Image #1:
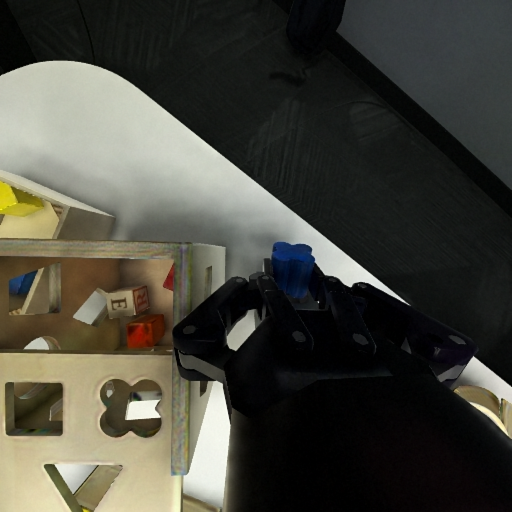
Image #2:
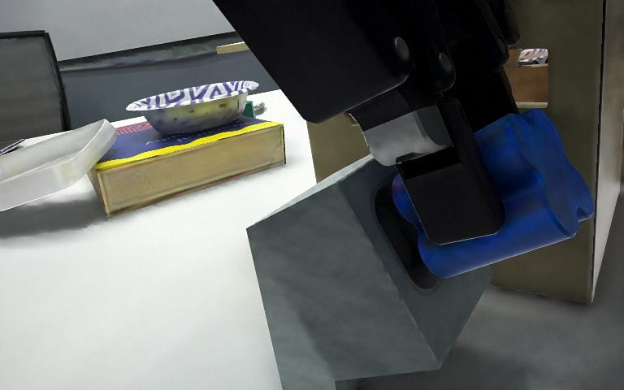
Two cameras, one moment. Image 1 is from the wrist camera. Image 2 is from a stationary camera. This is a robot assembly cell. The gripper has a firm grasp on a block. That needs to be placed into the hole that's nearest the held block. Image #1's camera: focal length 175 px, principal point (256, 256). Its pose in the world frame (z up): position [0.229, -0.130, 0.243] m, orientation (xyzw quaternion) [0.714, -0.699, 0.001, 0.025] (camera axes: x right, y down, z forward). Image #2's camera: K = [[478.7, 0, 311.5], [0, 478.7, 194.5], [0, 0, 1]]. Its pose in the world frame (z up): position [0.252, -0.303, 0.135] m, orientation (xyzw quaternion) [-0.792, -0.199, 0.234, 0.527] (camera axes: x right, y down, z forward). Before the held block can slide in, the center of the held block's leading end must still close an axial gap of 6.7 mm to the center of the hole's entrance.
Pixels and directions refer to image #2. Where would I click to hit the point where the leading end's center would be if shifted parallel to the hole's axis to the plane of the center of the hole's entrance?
(418, 224)
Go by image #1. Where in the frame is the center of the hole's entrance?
(286, 290)
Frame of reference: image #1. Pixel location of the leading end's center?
(287, 285)
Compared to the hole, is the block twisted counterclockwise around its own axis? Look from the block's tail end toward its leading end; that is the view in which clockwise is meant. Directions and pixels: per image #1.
no
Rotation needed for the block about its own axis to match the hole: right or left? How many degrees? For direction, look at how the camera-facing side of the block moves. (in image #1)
9.7 deg right
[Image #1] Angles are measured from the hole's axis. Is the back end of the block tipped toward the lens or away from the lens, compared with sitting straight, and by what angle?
Toward the lens, 2.7°
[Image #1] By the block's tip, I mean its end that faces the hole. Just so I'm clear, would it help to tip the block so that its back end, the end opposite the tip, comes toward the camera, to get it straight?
No
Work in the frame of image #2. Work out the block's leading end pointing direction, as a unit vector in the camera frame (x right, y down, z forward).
[-0.64, 0.38, 0.67]
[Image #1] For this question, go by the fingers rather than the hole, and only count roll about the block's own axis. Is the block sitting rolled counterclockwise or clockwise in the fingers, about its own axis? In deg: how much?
7.4 deg clockwise
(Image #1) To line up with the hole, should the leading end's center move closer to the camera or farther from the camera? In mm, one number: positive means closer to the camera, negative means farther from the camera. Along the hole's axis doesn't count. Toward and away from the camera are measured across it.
0
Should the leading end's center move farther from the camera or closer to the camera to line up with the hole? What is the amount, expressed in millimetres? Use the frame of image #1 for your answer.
0 mm
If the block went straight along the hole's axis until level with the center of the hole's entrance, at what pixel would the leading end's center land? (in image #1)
(286, 290)
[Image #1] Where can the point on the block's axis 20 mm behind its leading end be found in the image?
(289, 269)
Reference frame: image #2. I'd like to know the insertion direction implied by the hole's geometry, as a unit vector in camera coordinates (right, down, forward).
[-0.66, 0.34, 0.67]
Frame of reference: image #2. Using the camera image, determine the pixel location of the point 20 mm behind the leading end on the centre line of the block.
(489, 194)
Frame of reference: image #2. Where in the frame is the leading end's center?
(435, 218)
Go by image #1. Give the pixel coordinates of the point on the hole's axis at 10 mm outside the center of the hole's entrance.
(287, 282)
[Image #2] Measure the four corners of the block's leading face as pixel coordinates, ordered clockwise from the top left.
(381, 181), (436, 161), (481, 250), (434, 287)
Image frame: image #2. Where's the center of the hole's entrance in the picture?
(419, 225)
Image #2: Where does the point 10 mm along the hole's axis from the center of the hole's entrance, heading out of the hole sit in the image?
(444, 215)
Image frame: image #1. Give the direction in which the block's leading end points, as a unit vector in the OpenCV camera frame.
[-0.04, 0.86, 0.50]
